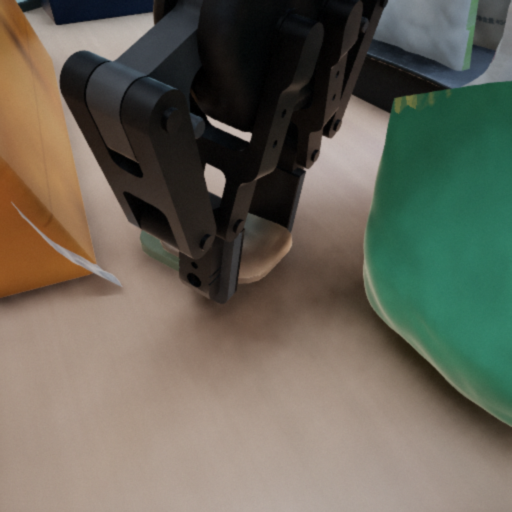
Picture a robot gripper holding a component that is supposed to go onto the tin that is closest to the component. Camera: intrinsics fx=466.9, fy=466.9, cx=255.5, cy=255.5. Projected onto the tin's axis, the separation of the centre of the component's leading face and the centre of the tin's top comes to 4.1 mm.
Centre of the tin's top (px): [202, 237]
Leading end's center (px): [225, 242]
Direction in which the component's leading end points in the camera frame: [-0.01, 0.76, 0.65]
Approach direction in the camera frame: [-0.06, 0.74, 0.67]
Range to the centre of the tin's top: 21.2 cm
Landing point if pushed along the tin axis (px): [225, 249]
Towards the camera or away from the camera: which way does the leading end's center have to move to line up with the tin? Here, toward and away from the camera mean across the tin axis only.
Away
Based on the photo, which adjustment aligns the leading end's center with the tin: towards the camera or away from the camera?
Away
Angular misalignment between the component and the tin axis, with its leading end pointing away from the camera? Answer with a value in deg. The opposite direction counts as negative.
-1
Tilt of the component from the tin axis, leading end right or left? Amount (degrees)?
3° right
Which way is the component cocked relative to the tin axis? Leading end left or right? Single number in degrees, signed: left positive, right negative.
-3
